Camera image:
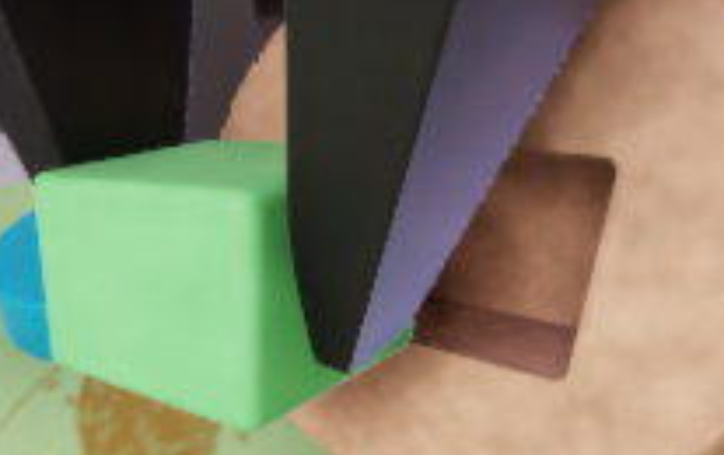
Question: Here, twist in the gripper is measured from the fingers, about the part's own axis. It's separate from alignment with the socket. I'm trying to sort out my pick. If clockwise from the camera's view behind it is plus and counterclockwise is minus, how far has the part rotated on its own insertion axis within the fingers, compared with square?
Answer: -6°
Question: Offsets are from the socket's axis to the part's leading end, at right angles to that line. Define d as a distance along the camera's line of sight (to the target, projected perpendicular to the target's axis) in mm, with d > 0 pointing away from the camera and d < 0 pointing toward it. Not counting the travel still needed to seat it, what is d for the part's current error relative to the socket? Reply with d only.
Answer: 11.9
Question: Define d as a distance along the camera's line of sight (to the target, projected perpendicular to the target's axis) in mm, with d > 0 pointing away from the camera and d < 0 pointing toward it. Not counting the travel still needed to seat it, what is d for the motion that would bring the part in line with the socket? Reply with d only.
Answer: -11.9
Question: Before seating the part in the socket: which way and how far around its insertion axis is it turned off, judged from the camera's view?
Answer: counterclockwise 4°
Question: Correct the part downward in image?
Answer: Yes
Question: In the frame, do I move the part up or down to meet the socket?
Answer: down
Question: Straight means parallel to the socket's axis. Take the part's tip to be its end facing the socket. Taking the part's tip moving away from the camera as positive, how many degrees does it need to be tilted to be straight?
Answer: 3°
